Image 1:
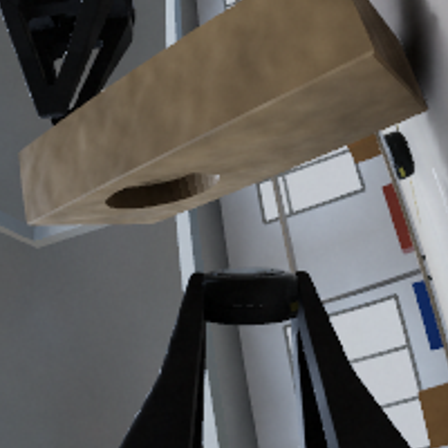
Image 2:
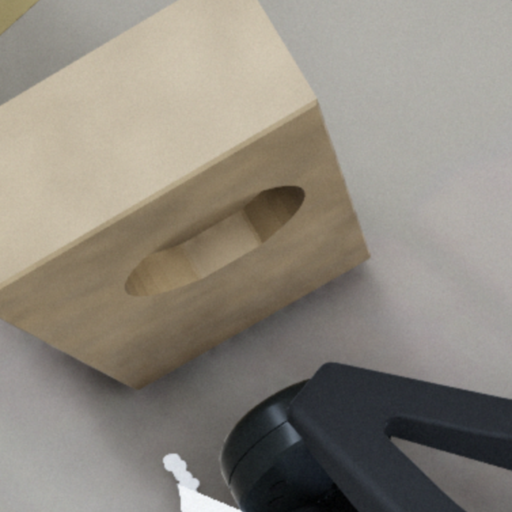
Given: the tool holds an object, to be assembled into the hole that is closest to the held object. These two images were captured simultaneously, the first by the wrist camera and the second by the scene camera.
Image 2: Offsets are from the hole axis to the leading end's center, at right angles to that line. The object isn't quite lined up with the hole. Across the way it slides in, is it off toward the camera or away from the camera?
away
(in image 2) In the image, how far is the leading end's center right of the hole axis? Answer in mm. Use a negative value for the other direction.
-4.2
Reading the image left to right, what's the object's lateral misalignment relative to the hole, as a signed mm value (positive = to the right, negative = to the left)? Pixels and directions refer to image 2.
-4.2 mm
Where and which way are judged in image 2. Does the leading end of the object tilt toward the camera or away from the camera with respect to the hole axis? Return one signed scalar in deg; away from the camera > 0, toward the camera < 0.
16
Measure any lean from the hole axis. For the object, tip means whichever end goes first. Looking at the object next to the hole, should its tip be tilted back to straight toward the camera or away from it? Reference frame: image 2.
Its tip should be tilted back toward the camera.
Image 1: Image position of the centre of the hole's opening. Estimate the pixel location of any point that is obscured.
(163, 192)
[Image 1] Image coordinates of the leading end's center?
(247, 269)
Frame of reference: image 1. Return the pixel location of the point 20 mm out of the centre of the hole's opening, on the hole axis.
(178, 257)
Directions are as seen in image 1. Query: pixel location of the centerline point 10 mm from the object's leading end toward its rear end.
(247, 305)
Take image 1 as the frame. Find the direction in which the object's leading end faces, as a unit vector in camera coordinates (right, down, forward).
[-0.02, -0.97, 0.22]
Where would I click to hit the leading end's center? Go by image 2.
(283, 414)
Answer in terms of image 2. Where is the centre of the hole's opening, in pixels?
(215, 243)
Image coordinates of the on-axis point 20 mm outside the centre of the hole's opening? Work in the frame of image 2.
(272, 343)
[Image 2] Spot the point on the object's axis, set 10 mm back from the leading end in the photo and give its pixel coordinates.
(310, 460)
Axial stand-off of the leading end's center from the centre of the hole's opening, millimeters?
28.5 mm
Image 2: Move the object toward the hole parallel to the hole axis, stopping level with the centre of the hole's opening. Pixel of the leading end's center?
(207, 278)
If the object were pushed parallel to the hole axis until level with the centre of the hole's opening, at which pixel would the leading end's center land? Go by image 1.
(220, 172)
